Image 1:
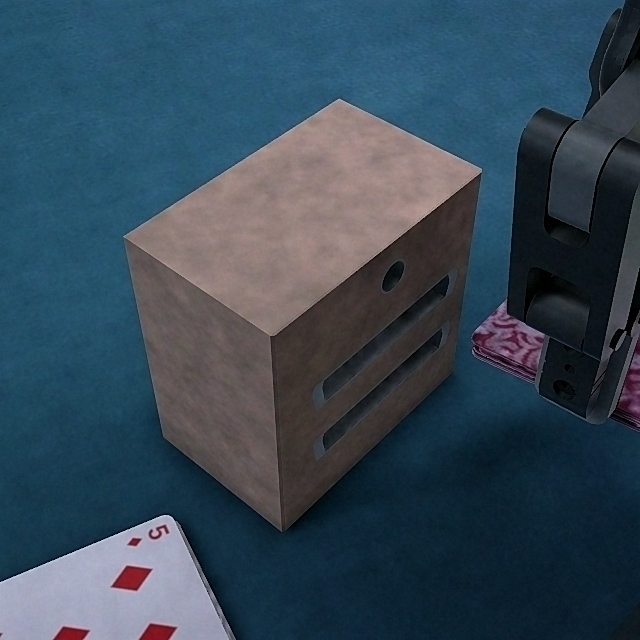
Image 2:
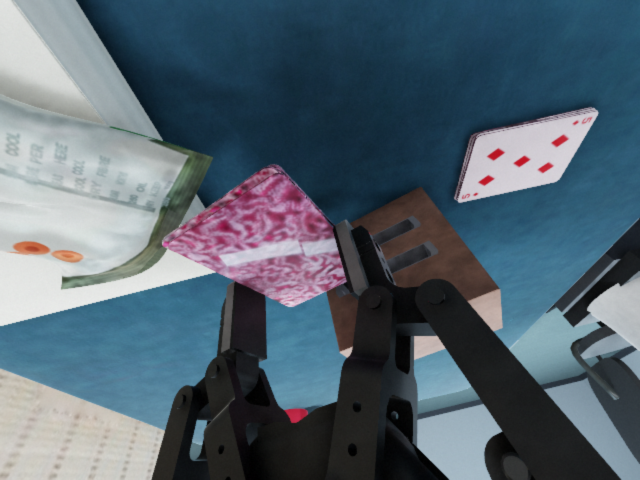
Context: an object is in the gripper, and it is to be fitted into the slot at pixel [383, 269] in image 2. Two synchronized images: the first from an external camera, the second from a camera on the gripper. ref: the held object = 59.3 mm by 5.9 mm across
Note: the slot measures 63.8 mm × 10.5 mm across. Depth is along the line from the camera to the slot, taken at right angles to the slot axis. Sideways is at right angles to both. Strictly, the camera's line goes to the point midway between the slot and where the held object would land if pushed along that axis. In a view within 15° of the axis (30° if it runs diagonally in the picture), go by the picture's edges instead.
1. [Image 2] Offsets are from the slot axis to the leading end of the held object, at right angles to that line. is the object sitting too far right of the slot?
no
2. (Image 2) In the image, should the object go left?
No
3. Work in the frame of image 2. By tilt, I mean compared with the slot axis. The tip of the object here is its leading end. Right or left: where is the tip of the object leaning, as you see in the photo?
right
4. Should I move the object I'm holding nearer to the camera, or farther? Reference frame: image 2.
I should move it farther.
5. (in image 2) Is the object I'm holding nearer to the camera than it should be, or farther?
It's nearer than it should be.
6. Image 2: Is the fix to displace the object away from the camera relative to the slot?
Yes
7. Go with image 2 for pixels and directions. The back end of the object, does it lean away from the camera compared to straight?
No
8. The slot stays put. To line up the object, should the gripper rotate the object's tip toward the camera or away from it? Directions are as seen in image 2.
Rotate the tip 5° toward the camera.
